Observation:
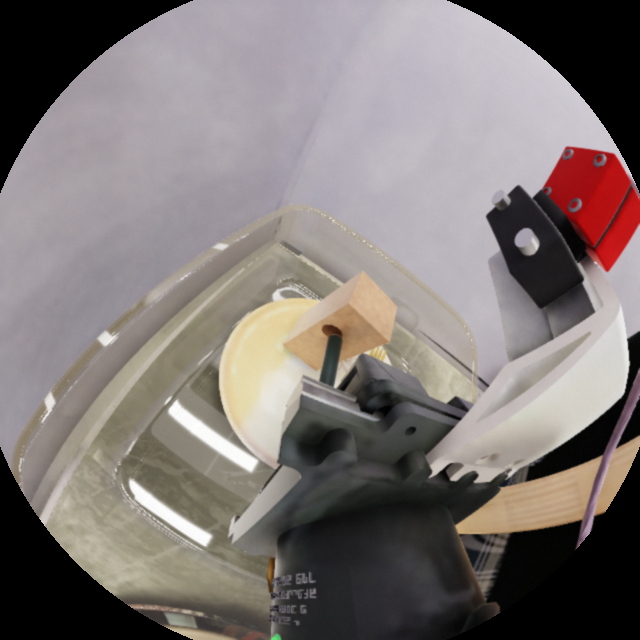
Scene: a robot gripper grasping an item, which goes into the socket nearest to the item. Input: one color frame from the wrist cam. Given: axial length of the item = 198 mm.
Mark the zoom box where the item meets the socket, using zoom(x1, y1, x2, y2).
zoom(290, 310, 390, 410)
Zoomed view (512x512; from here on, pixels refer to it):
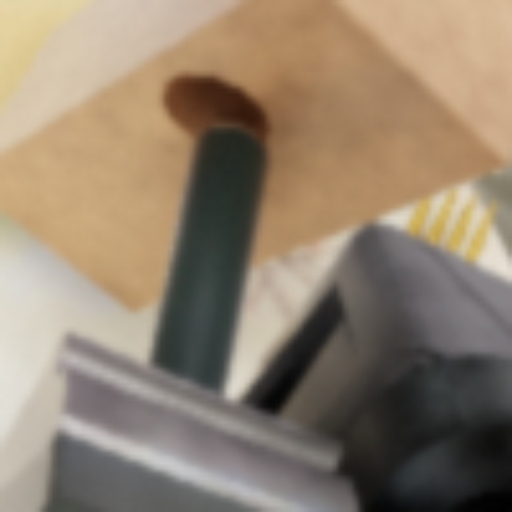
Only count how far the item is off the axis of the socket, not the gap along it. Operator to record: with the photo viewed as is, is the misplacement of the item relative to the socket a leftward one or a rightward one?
Rightward
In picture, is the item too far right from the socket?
Yes
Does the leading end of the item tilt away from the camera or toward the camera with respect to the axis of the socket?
away
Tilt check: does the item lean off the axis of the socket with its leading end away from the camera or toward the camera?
away
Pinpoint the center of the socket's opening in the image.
(216, 113)
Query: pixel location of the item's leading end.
(235, 138)
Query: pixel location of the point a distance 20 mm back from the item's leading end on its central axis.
(216, 233)
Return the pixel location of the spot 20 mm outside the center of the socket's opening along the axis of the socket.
(174, 204)
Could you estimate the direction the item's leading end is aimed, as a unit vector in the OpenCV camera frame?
[0.19, -0.69, 0.70]
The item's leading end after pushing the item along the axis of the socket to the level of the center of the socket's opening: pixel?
(239, 128)
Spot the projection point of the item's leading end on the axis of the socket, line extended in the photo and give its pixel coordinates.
(211, 123)
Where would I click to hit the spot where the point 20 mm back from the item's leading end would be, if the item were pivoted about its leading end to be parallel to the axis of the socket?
(194, 231)
